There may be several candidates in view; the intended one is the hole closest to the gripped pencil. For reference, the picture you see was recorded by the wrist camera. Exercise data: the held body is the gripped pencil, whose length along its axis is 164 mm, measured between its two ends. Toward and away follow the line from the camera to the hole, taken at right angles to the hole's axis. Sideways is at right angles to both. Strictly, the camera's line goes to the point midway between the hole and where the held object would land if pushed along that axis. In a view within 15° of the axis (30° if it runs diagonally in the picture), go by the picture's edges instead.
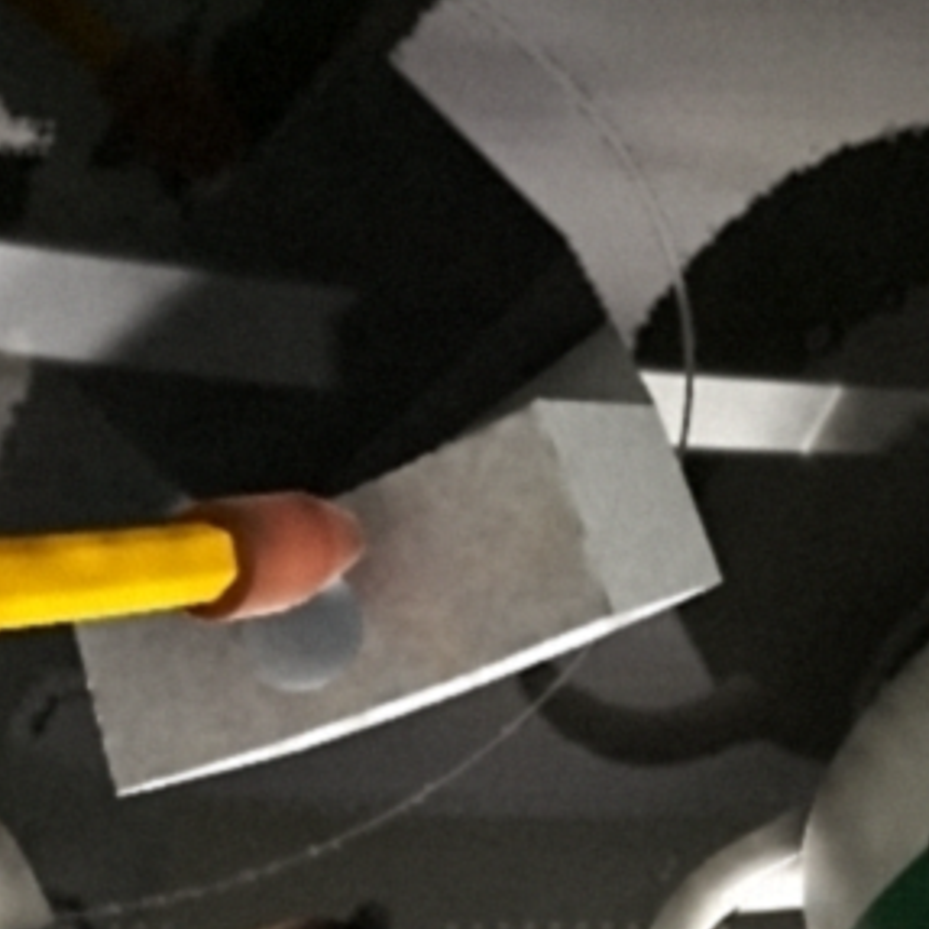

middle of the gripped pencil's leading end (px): (335, 544)
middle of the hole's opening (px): (302, 631)
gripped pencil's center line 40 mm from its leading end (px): (80, 575)
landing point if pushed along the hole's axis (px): (342, 543)
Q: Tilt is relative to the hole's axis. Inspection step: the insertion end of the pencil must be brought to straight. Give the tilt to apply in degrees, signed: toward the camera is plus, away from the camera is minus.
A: -4.1°
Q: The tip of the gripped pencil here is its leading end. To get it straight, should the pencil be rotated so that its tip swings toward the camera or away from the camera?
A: Away from the camera
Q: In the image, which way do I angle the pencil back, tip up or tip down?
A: Tip down
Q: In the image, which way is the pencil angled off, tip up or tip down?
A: Tip up
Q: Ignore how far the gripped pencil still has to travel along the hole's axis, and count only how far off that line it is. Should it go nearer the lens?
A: No
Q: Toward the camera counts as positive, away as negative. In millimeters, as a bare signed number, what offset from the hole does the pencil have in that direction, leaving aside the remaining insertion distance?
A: 5.8
